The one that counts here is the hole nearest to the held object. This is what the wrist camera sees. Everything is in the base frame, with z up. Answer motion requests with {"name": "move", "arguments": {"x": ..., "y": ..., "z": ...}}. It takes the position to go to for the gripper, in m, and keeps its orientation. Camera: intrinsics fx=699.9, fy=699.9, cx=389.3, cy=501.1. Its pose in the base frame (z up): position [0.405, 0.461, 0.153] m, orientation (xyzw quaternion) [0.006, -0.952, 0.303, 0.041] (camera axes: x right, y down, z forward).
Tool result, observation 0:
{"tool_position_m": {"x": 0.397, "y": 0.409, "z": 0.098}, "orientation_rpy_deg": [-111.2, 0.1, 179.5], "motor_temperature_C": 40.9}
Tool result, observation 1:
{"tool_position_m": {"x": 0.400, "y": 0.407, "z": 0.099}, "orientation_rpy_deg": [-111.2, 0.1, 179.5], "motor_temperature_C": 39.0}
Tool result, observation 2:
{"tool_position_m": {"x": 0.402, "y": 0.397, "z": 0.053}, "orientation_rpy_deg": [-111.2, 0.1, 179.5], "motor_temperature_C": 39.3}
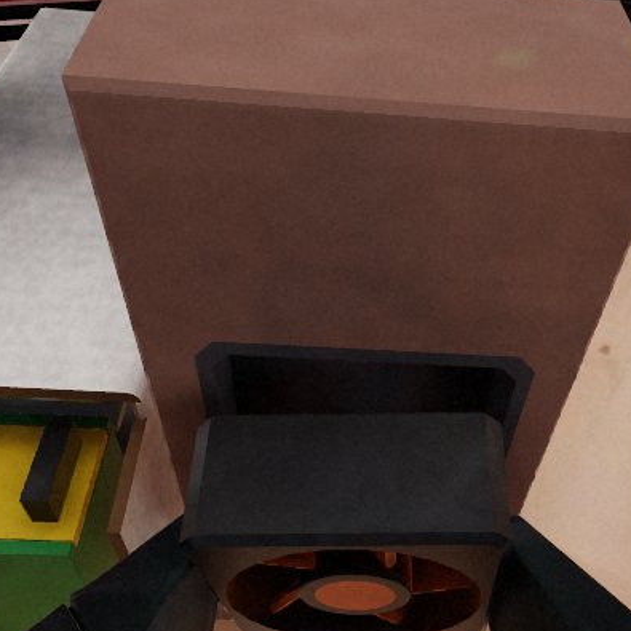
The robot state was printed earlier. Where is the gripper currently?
{"x": 0.402, "y": 0.397, "z": 0.053}

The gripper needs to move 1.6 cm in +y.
{"name": "move", "arguments": {"x": 0.402, "y": 0.413, "z": 0.053}}

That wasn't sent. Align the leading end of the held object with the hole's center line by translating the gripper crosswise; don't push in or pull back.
{"name": "move", "arguments": {"x": 0.402, "y": 0.397, "z": 0.054}}

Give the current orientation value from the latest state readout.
[-111.2, 0.1, 179.5]
